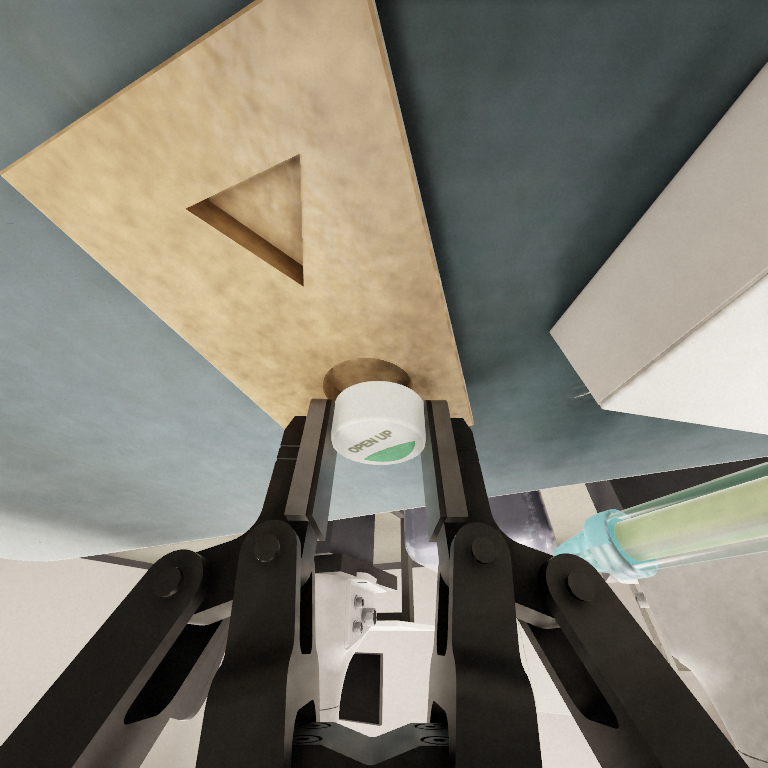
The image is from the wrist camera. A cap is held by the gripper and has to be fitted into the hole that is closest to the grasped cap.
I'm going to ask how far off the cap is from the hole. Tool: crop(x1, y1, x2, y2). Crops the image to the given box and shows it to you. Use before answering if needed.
crop(280, 290, 480, 490)
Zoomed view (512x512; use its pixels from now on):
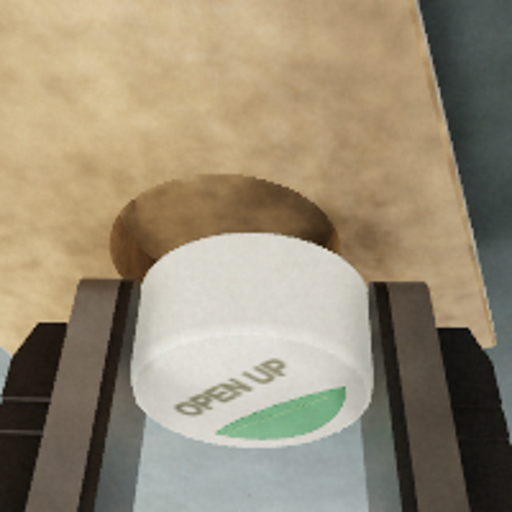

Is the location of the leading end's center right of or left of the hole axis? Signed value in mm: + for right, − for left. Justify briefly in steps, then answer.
Leading end at [254, 305], hole at [225, 256]
Gap along the axis ≈ 8.8 mm
Pushed straight in, it lands at [256, 255]
Its miss has a component of 30.7 px right
Scale that way ≈ 6.98 px/mm
Offset = 30.7 / 6.98 = 4.4 mm
Final answer: 4.4

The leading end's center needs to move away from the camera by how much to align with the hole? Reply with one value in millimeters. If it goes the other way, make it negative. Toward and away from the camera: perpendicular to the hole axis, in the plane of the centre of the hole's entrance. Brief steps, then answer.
Leading end at [254, 305], hole at [225, 256]
Gap along the axis ≈ 8.8 mm
Pushed straight in, it lands at [256, 255]
Its miss has a component of 2.9 px closer to the camera
Scale that way ≈ 4.45 px/mm
Offset = 2.9 / 4.45 = 0.7 mm
Final answer: 0.7
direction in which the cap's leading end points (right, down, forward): [0.02, -0.77, 0.64]
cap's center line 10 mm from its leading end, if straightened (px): [252, 369]
